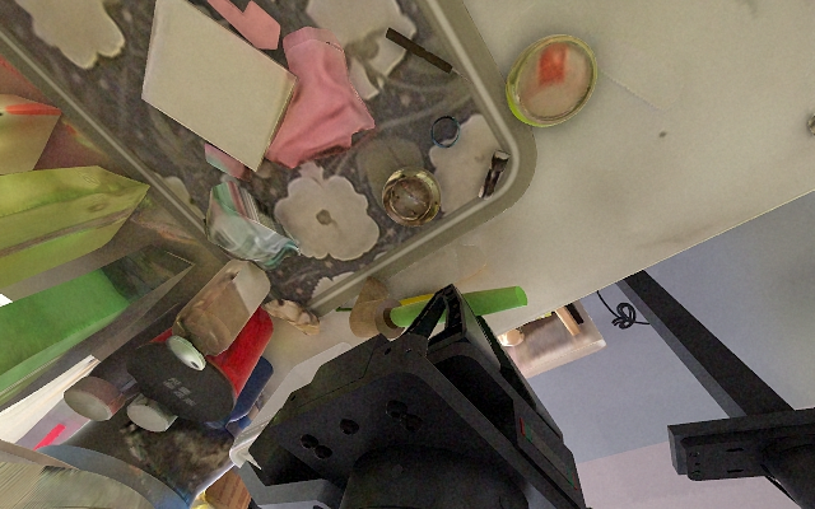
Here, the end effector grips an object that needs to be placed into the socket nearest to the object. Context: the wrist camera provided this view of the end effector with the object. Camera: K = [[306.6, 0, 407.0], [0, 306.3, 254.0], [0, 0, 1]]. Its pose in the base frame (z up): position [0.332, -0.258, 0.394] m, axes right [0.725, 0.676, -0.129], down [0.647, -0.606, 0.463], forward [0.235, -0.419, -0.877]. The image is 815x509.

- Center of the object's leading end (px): [395, 318]
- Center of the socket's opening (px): [391, 318]
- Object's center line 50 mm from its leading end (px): [441, 310]
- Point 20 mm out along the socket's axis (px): [408, 317]
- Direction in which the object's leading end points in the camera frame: [-0.59, 0.26, 0.76]
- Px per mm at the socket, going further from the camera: 1.1
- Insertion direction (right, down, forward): [-0.64, 0.20, 0.75]
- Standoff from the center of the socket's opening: 5.0 mm
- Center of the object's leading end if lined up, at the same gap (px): [395, 318]
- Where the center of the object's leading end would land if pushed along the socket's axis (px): [391, 318]
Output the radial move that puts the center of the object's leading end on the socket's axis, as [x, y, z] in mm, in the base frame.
[-0.4, -0.1, 0.2]
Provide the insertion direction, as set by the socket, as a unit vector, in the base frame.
[-0.15, -0.86, -0.48]
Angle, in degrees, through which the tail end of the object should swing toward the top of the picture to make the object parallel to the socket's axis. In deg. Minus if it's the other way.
-3
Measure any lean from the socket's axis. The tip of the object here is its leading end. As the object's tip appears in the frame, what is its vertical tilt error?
Tip tilted down
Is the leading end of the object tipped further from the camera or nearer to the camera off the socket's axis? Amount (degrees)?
Further, 3°
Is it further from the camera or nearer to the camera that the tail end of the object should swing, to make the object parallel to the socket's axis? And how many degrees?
Further, 3°
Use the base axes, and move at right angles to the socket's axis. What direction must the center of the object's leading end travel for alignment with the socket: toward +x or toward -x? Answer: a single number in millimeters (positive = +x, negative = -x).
-0.4
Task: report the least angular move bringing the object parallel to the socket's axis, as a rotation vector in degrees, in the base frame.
[1, 2, -4]
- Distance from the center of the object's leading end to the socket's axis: 0.4 mm
